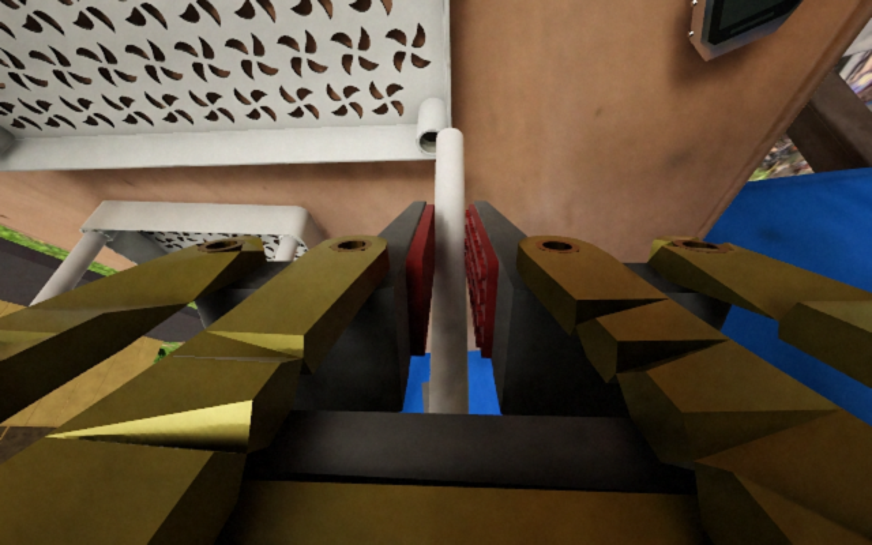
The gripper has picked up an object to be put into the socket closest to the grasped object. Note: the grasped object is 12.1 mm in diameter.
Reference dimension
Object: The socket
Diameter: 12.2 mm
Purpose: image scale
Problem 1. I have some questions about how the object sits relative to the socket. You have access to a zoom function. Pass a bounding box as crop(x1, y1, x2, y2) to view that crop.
crop(360, 70, 530, 240)
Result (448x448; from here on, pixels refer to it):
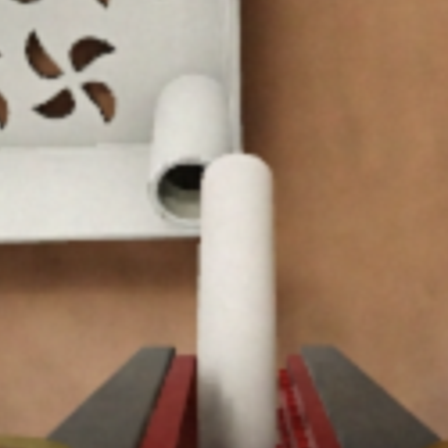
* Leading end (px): (237, 181)
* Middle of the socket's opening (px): (190, 194)
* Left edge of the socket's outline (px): (157, 193)
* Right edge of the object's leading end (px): (273, 182)
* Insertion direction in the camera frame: [0.03, -0.88, 0.48]
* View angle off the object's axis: 43°
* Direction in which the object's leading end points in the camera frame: [0.02, -0.92, 0.39]
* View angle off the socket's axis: 38°
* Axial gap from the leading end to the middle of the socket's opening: 8.5 mm
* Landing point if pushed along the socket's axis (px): (237, 150)
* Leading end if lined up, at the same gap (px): (188, 225)
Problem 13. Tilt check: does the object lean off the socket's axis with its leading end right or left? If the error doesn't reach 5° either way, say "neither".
neither
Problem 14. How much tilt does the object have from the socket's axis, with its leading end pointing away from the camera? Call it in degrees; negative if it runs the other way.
-6
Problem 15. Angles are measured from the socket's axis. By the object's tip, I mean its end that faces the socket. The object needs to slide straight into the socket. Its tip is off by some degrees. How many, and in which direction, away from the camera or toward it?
6 degrees, toward the camera.
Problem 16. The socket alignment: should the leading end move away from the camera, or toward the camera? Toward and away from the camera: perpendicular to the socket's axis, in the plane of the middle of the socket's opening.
Away
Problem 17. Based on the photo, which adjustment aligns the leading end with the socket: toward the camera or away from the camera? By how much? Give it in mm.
9.5 mm away
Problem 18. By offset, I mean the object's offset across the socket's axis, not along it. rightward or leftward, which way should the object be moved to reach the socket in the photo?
leftward
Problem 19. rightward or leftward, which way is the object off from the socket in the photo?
rightward
